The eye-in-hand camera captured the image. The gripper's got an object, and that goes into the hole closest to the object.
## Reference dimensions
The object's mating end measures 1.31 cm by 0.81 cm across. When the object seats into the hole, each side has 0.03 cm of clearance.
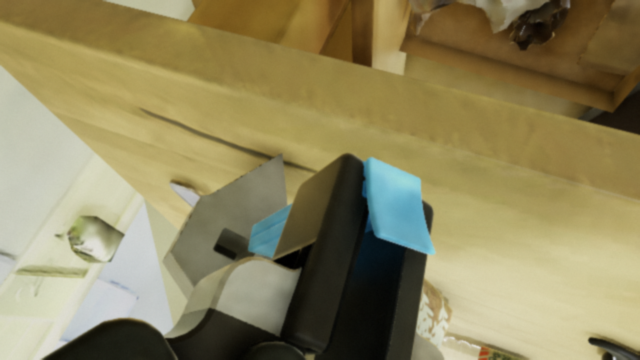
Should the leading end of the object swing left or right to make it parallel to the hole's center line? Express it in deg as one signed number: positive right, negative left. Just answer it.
9
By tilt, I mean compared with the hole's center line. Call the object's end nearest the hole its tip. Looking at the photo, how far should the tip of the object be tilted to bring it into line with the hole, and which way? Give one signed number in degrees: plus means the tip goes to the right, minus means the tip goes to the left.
9°
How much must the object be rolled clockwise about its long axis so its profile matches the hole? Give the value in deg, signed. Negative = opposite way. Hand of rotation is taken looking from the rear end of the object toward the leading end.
12
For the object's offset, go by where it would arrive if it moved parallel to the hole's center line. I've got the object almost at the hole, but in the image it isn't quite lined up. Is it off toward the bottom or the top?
bottom
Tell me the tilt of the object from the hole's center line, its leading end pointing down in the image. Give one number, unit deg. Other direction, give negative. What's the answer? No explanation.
5
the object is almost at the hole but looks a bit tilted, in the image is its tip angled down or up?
its tip is angled down.
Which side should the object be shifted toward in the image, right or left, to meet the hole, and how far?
Left, 4.5 mm
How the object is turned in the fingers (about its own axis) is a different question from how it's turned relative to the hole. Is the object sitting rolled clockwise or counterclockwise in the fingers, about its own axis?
Counterclockwise
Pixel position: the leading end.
(269, 243)
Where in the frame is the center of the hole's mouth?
(236, 247)
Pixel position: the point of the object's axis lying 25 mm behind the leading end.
(312, 224)
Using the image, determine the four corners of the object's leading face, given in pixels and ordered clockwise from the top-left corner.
(251, 224), (290, 236), (286, 262), (246, 251)
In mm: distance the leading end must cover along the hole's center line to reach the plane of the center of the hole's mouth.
Unclear from nearly end-on: roughly 19 to 35 mm. A look from the side would settle it.
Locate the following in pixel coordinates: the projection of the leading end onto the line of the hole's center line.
(254, 238)
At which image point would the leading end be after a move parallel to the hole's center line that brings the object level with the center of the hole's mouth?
(249, 251)
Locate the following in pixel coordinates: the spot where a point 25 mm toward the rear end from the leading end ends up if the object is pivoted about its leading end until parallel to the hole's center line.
(299, 232)
